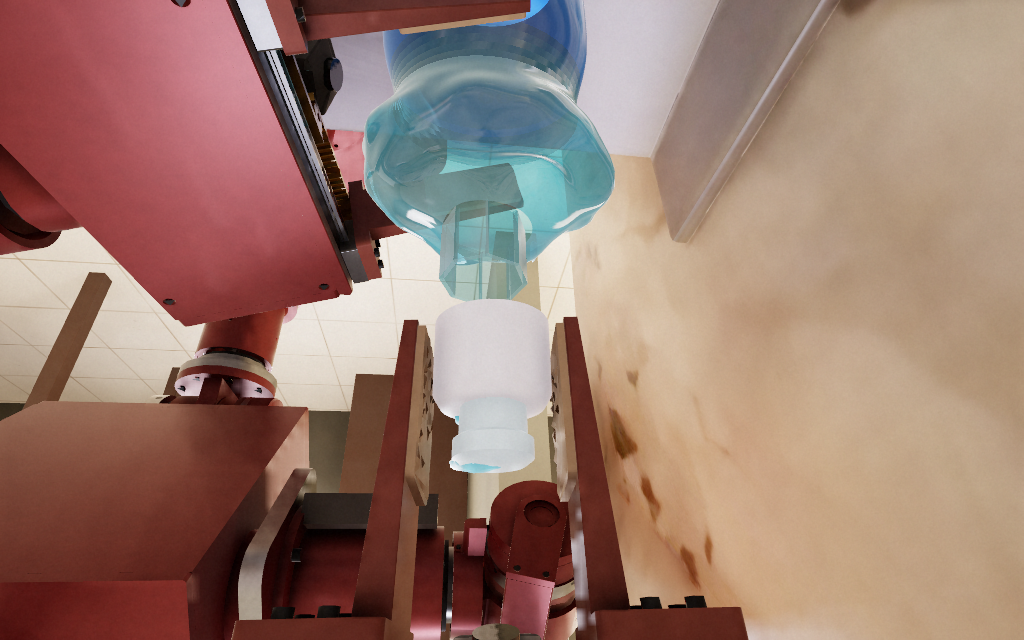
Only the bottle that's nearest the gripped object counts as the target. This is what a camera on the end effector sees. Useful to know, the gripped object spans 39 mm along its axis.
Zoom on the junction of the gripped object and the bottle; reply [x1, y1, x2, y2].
[360, 220, 680, 540]
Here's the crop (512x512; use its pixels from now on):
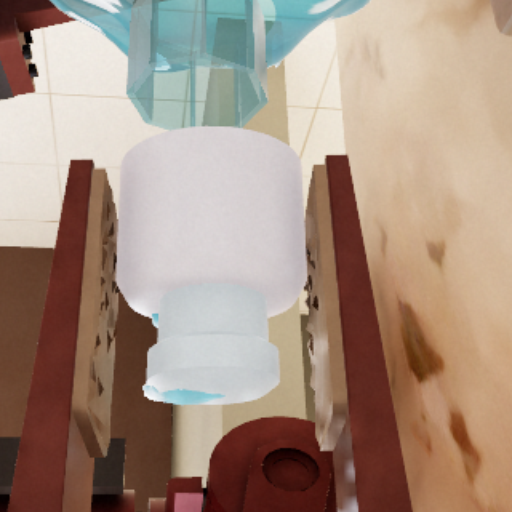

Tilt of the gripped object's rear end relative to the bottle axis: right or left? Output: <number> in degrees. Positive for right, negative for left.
0

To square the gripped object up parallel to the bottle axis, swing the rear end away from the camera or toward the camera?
Toward

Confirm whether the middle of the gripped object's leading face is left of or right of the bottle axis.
Right

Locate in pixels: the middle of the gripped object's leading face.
[211, 171]

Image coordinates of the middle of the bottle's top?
[198, 98]

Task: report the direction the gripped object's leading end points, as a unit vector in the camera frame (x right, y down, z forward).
[-0.02, -0.88, 0.47]

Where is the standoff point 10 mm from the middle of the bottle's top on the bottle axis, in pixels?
[197, 144]

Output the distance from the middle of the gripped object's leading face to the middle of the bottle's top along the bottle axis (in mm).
16

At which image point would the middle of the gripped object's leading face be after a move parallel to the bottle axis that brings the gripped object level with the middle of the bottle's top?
[211, 97]
